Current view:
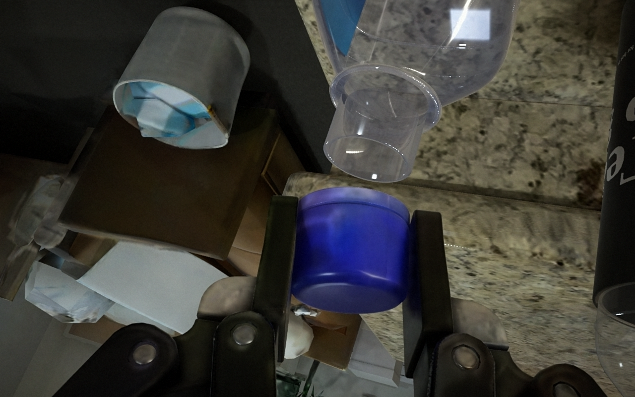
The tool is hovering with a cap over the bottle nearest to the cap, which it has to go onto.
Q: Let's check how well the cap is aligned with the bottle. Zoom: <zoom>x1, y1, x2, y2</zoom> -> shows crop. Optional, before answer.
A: <zoom>230, 40, 530, 340</zoom>
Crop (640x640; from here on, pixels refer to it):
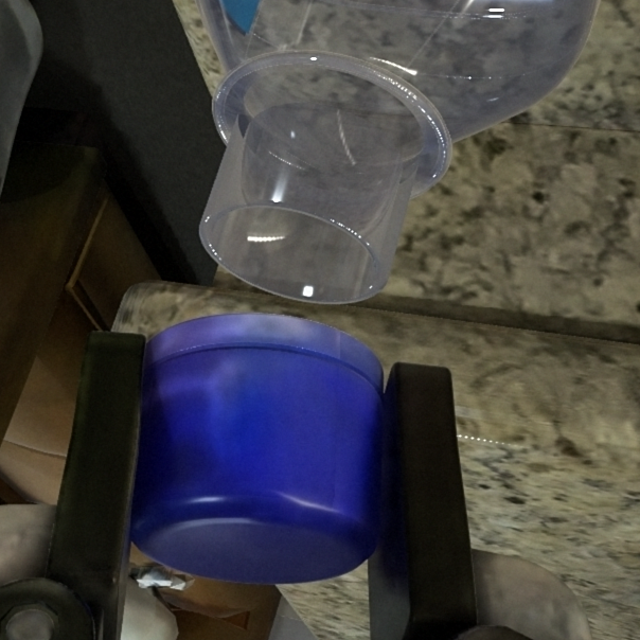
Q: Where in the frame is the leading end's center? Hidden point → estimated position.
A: (259, 372)
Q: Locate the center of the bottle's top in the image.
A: (292, 255)
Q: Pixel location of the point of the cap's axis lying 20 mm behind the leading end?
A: (250, 524)
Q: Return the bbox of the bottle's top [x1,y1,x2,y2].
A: [200, 199, 388, 304]
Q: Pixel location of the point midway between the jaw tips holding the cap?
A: (256, 397)
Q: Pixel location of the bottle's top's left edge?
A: (198, 227)
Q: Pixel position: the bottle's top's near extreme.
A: (307, 206)
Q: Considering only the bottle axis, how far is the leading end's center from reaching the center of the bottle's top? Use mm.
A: 16.2 mm
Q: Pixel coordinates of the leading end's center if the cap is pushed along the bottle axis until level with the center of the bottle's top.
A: (293, 262)
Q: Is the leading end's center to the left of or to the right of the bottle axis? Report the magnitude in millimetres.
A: Right, 0.4 mm
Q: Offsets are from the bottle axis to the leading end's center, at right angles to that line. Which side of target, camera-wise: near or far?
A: Far.
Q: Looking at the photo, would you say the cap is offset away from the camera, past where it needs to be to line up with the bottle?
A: Yes
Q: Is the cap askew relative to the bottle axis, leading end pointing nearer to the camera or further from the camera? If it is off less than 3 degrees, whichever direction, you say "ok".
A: Further
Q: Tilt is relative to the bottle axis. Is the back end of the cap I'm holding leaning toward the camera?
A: Yes.
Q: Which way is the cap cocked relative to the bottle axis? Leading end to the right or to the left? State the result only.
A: Left
